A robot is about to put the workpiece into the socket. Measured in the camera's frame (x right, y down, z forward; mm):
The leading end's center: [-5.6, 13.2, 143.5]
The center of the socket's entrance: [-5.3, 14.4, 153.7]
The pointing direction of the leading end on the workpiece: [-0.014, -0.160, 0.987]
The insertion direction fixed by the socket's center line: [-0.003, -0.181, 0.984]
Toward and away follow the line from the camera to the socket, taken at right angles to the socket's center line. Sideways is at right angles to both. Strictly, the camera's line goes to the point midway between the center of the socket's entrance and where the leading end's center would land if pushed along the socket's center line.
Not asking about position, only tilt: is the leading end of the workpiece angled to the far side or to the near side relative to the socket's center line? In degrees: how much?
1 degree to the far side
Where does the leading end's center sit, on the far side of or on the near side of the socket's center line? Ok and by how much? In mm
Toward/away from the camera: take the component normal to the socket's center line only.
3.0 mm to the near side
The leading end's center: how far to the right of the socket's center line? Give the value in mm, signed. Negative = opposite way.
-0.6
